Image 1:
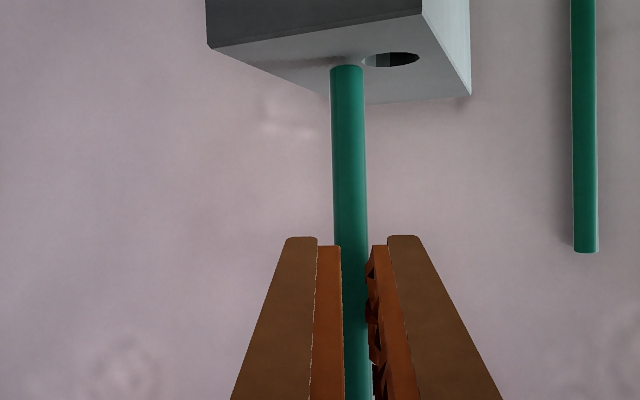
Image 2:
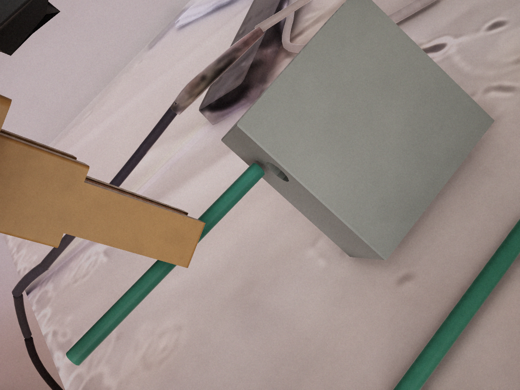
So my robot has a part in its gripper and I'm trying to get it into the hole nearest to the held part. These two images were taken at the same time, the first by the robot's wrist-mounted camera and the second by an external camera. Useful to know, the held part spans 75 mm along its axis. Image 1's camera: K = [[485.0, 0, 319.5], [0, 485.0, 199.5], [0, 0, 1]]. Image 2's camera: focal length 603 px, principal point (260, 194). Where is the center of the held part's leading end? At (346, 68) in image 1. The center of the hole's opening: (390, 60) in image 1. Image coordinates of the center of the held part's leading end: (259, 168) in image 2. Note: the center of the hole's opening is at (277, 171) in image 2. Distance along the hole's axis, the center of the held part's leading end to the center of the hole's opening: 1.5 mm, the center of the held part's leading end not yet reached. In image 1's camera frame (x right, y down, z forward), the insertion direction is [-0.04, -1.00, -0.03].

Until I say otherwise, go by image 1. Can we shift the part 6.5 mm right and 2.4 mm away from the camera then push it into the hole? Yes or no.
No. Tilt the part's back end 4° away from the camera, pivoting on its leading end. Then make that move, and slide it straight in.
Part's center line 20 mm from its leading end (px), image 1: (349, 206)
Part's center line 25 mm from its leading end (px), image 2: (200, 228)
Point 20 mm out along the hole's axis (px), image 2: (232, 223)
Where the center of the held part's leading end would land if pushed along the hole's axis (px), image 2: (262, 164)
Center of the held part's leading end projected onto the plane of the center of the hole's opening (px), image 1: (345, 58)
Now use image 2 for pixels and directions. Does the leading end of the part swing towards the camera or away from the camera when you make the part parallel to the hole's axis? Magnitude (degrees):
1° towards
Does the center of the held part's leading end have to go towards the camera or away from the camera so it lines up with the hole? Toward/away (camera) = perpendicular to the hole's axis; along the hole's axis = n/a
Towards
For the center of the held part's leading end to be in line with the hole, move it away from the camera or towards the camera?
Towards
